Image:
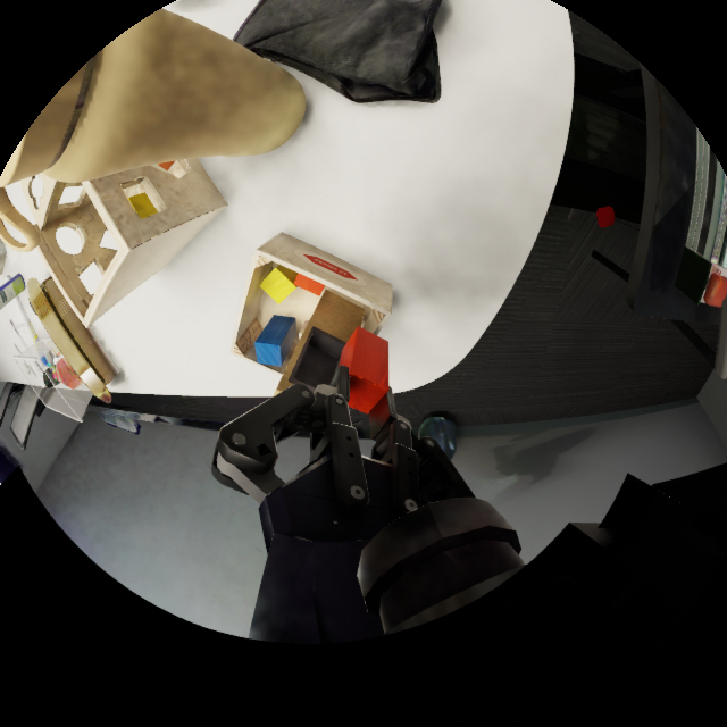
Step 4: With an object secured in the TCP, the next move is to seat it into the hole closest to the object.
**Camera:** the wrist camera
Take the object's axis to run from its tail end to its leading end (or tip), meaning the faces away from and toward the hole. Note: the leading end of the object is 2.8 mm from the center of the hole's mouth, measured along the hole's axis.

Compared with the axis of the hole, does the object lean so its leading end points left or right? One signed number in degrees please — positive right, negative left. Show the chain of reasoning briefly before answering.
Leading end at (353, 380)
20 mm back along its center line: (366, 362)
If it were straight, that would be at (366, 363)
The difference has a component of 0.0 px right
At about 1.38 px/mm, that's 0.0 / 1.38 = 0.0 mm
Its tail end leans asin(0.0 / 20) = 0° that way
Final answer: 0

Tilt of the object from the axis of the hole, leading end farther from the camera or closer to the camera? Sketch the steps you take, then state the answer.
Leading end at (353, 380)
20 mm back along its center line: (366, 362)
If it were straight, that would be at (366, 363)
The difference has a component of 0.8 px farther from the camera
At about 0.84 px/mm, that's 0.8 / 0.84 = 1.0 mm
Its tail end leans asin(1.0 / 20) = 3° that way, so its leading end points closer to the camera
Final answer: Closer

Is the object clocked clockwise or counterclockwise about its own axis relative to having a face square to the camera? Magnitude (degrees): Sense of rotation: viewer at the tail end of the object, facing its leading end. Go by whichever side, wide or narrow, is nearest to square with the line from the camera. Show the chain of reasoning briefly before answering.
Across its leading end, its midline runs from (336, 372) to (369, 387)
Square to the camera, that would run from (338, 369) to (368, 391)
So it's rolled about 19° counterclockwise
Final answer: Counterclockwise, 19°

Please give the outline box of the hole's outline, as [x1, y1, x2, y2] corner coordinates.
[293, 330, 347, 396]

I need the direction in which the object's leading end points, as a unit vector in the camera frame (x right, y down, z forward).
[-0.49, 0.66, 0.57]

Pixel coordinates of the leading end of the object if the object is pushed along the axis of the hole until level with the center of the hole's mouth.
(351, 382)
